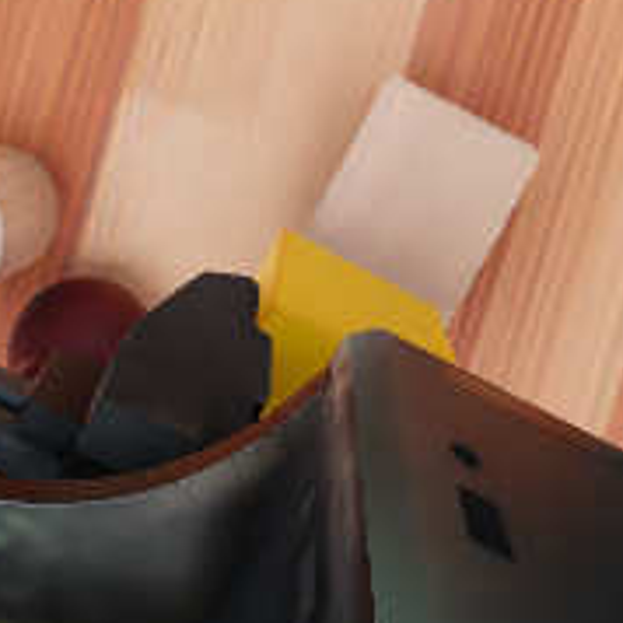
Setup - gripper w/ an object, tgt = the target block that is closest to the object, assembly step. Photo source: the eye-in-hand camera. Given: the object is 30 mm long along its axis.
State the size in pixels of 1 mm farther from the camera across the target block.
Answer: 5.8
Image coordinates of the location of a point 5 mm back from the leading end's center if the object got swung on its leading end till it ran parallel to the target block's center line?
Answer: (313, 355)
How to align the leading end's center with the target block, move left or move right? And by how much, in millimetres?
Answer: 6.6 mm right
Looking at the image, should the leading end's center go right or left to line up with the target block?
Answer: right
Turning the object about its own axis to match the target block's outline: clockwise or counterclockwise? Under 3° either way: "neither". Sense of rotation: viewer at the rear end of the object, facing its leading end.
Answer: neither
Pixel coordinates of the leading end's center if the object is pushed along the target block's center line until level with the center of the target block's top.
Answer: (327, 316)
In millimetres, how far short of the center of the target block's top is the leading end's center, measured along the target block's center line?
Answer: Can't tell exactly when looking along the axis: about 5 to 23 mm. A side view would settle it.
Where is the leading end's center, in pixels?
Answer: (317, 345)
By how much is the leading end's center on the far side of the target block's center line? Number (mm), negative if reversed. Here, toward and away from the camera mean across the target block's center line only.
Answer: 10.4
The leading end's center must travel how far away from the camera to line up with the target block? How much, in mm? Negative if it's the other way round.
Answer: -10.4
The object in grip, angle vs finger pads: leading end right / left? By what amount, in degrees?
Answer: 0°
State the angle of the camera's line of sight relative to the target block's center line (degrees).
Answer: 14
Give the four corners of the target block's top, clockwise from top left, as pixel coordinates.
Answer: (387, 74), (543, 156), (372, 465), (226, 378)
